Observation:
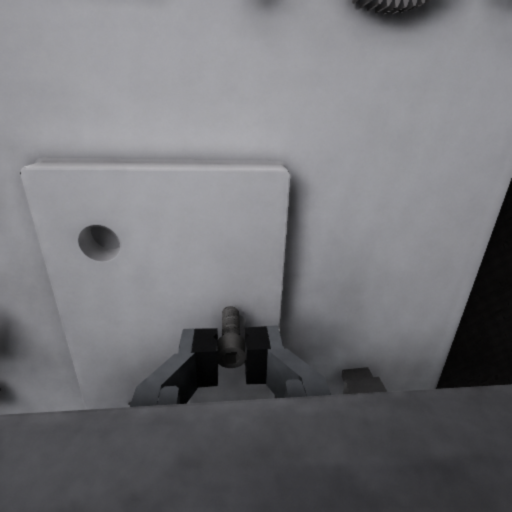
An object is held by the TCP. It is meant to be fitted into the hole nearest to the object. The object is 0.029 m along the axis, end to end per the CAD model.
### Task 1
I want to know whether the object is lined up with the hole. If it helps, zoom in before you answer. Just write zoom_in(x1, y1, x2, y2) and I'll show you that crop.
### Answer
zoom_in(170, 280, 270, 380)
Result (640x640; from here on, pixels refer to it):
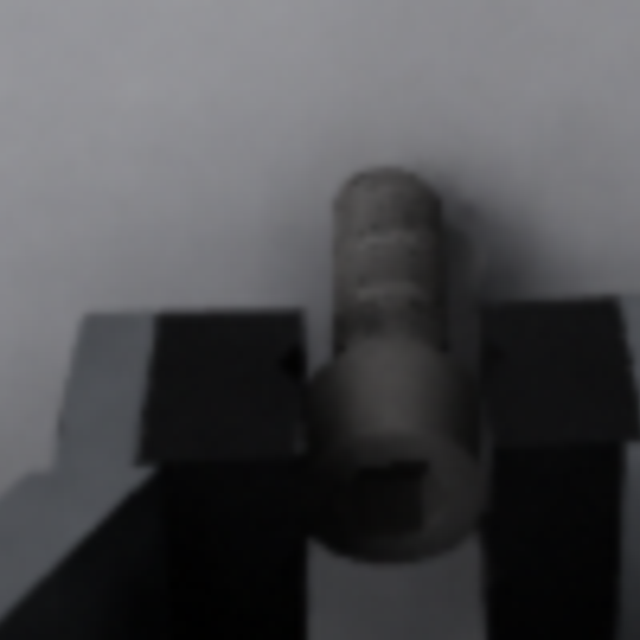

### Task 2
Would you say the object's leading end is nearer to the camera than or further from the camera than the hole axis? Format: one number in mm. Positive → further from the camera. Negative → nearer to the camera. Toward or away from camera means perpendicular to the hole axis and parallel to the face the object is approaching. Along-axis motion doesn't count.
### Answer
-8

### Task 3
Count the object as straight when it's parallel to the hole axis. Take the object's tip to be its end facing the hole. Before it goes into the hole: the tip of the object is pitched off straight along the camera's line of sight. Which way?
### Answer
Toward the lens

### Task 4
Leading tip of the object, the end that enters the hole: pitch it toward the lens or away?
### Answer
Away

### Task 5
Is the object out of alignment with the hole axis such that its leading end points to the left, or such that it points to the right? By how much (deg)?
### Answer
Right, 1 degree

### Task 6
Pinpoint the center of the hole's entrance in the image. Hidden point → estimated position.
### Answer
[425, 272]

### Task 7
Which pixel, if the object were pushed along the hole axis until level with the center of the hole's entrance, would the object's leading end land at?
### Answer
[387, 192]

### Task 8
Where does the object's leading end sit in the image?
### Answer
[388, 205]

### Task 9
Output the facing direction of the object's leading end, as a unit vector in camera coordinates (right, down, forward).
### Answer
[-0.08, -0.52, 0.85]

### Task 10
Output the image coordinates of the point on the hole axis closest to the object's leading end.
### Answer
[425, 286]

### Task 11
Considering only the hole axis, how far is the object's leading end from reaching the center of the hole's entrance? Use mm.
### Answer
2 mm
